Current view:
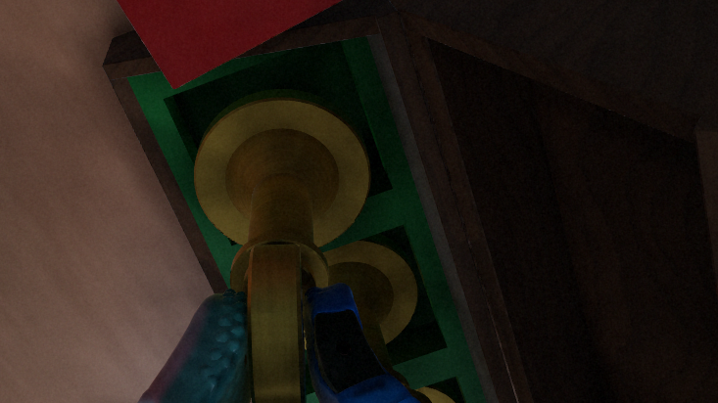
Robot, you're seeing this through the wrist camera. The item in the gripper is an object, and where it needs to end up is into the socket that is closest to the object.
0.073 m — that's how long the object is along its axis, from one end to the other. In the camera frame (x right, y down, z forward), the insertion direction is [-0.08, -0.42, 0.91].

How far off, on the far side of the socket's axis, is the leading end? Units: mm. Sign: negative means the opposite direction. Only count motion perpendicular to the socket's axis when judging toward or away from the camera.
2.5
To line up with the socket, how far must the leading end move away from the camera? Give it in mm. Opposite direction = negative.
-2.5
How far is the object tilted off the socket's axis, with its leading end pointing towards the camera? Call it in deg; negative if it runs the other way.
-1.1
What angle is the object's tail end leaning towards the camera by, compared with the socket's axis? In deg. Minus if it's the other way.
1.1
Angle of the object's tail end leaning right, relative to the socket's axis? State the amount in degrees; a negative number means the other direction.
-5.2
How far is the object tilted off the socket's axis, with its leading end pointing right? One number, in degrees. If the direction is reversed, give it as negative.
5.2
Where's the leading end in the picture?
(282, 168)
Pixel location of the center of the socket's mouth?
(282, 145)
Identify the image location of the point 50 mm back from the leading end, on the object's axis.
(279, 297)
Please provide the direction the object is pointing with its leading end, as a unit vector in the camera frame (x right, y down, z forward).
[0.01, -0.41, 0.91]
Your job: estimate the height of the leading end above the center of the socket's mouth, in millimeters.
6.9 mm
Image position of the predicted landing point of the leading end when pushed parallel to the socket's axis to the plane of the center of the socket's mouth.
(280, 155)
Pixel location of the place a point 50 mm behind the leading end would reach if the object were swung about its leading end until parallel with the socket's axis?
(306, 297)
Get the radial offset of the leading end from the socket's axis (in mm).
2.7 mm
